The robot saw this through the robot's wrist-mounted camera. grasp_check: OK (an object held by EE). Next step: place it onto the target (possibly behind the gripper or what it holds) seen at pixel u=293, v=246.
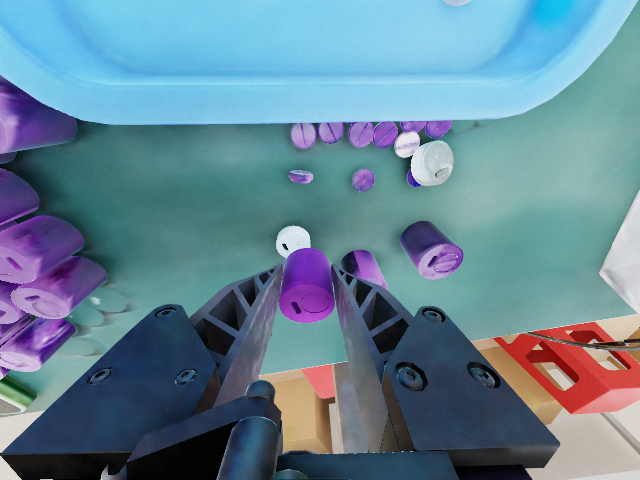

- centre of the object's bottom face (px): [307, 266]
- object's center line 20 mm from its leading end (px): [307, 290]
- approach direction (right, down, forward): [-0.06, -0.54, 0.84]
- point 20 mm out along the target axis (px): [292, 265]
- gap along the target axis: 18 mm
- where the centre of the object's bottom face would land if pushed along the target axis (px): [306, 249]
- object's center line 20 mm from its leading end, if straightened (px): [307, 290]
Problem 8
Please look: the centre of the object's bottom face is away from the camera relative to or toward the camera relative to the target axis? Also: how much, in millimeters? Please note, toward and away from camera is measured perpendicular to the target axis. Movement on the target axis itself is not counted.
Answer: 2 mm away
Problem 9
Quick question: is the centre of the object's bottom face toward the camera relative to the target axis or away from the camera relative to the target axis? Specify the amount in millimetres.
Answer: 2 mm away
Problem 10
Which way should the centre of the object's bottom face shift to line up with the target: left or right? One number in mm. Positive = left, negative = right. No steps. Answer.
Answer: 9
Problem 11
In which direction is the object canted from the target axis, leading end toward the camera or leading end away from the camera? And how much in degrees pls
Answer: 0 degrees
